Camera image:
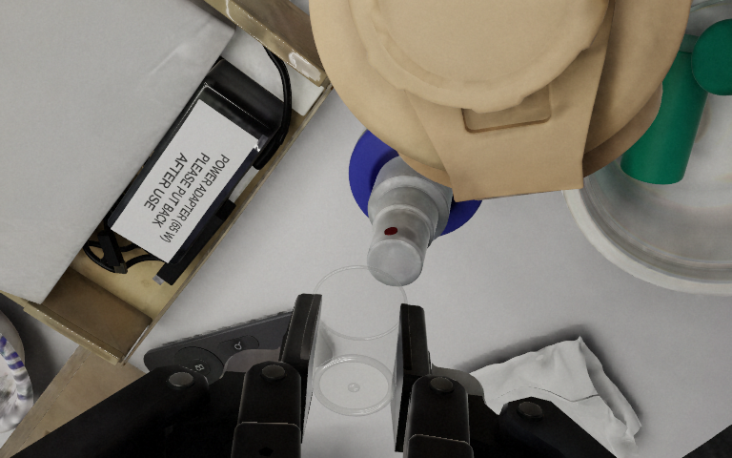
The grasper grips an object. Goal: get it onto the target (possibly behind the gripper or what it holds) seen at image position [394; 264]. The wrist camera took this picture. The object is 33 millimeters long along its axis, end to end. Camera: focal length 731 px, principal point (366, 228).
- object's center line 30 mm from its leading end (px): (354, 379)
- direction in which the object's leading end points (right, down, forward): [0.04, -0.55, 0.83]
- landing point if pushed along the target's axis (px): (371, 266)
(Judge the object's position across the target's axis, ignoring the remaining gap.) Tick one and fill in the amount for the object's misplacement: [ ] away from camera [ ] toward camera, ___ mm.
Away from camera, 3.1 mm
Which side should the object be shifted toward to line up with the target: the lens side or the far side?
the lens side
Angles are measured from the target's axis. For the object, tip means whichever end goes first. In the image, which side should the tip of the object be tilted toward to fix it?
Right
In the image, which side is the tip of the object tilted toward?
Left
